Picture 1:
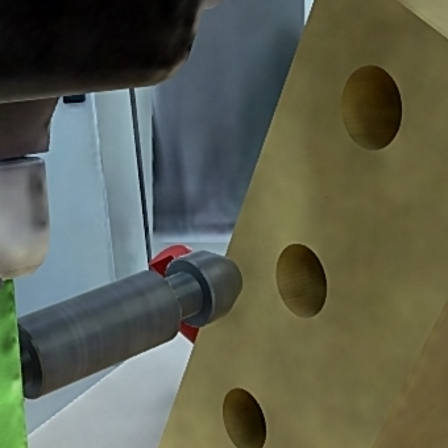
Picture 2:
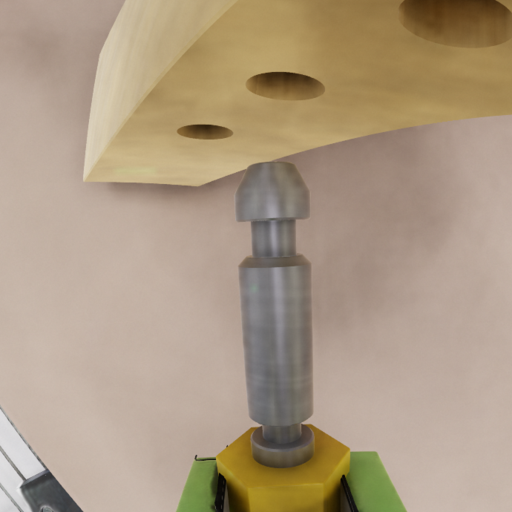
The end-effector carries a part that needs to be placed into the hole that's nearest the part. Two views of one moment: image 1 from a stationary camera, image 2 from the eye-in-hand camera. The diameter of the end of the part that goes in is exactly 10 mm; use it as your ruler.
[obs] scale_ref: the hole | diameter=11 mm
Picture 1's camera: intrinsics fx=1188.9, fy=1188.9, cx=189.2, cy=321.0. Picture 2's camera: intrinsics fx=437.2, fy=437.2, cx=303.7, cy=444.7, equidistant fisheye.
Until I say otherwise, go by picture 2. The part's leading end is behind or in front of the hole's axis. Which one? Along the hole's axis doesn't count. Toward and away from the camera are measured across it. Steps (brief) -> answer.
Picture 2: leading end at (271, 164), hole at (285, 87)
Picture 1: leading end at (227, 276), hole at (300, 281)
Let g be the gap along the axis, d the offset away from picture 2's camera, and s the offset to the right in picture 2
s ≈ -0.8 mm
In picture 2 it looks 10.8 mm out along the axis: 0.92 g + 0.39 d = 10.8
In picture 1 it looks -2.9 mm across the axis (down is positive): 0.95 d + 0.31 s = -2.9
Solving: g = 12.9 mm, d = -2.8 mm
Final answer: In front
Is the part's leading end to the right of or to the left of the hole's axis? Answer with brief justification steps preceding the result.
Leading end at (271, 164), hole at (285, 87)
Gap along the axis ≈ 12.9 mm
Pushed straight in, it lands at (280, 79)
Its miss has a component of 5.9 px to the left
Scale that way ≈ 7.4 px/mm
Offset = 5.9 / 7.4 = 0.8 mm
Final answer: Left
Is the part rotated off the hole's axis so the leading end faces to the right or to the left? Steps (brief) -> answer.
Leading end at (271, 164)
50 mm back along its center line: (284, 487)
If it were straight, that would be at (251, 503)
The difference has a component of 34.1 px to the right
At about 6.13 px/mm, that's 34.1 / 6.13 = 5.6 mm
Its tail end leans asin(5.6 / 50) = 6° that way, so its leading end points to the left
Final answer: Left
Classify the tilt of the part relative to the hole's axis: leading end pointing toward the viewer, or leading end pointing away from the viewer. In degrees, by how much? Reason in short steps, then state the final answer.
Leading end at (271, 164)
50 mm back along its center line: (284, 487)
If it were straight, that would be at (251, 503)
The difference has a component of 14.5 px away from the viewer
At about 3.1 px/mm, that's 14.5 / 3.1 = 4.7 mm
Its tail end leans asin(4.7 / 50) = 5° that way, so its leading end points toward the viewer
Final answer: 5° toward
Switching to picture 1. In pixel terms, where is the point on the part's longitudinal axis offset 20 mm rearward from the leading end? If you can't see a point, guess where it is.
(119, 320)
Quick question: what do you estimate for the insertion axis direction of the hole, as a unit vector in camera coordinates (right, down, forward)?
[0.80, -0.20, 0.57]
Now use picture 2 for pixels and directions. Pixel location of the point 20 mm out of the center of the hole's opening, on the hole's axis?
(272, 217)
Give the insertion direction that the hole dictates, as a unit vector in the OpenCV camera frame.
[0.08, -0.91, -0.40]
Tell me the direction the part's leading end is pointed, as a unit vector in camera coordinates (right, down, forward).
[-0.02, -0.87, -0.49]
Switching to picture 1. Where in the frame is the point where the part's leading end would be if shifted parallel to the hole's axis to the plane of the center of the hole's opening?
(296, 261)
